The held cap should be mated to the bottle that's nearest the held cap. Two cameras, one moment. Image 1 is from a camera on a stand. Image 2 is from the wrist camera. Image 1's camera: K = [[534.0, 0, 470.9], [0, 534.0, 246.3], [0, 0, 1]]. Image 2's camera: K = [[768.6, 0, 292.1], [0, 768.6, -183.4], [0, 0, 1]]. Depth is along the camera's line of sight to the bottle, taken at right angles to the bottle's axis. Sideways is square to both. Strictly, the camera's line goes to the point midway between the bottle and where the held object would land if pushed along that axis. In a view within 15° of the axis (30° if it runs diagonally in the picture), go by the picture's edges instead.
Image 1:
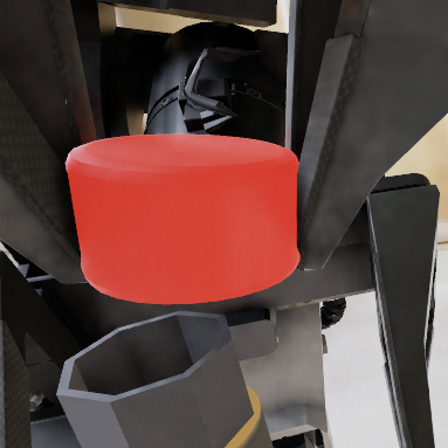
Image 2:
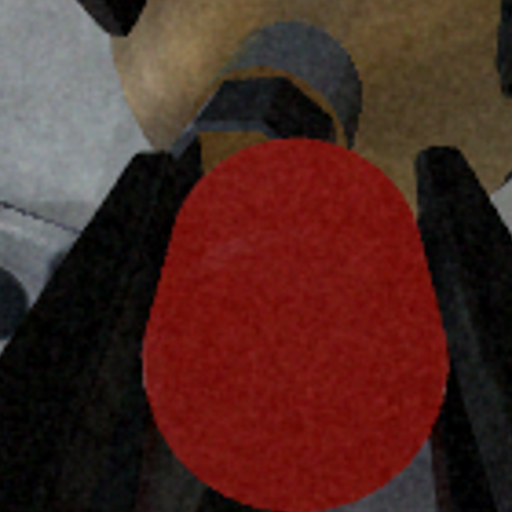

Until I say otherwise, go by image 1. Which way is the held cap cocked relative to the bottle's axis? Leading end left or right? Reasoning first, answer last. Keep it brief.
Leading end at x=200, y=267
20 mm back along its center line: x=191, y=148
If it were straight, that would be at x=165, y=149
The difference has a component of 25.6 px right
At about 7.21 px/mm, that's 25.6 / 7.21 = 3.6 mm
Its rear end leans asin(3.6 / 20) = 10° that way, so its leading end points left
Answer: left
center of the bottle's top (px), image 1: x=149, y=350
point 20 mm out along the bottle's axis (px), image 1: x=108, y=239
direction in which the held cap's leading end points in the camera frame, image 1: [-0.09, 0.94, 0.32]
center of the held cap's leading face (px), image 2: x=295, y=252
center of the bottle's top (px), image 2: x=238, y=205
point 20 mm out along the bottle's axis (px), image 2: x=195, y=298
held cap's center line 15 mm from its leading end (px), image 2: x=295, y=339
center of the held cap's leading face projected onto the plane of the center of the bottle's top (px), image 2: x=311, y=201
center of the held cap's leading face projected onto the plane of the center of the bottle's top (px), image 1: x=219, y=328

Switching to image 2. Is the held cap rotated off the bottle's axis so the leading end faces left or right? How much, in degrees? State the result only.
10° left

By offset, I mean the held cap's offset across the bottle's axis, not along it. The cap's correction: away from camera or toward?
Away from the camera.

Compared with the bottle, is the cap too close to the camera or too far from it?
Too close
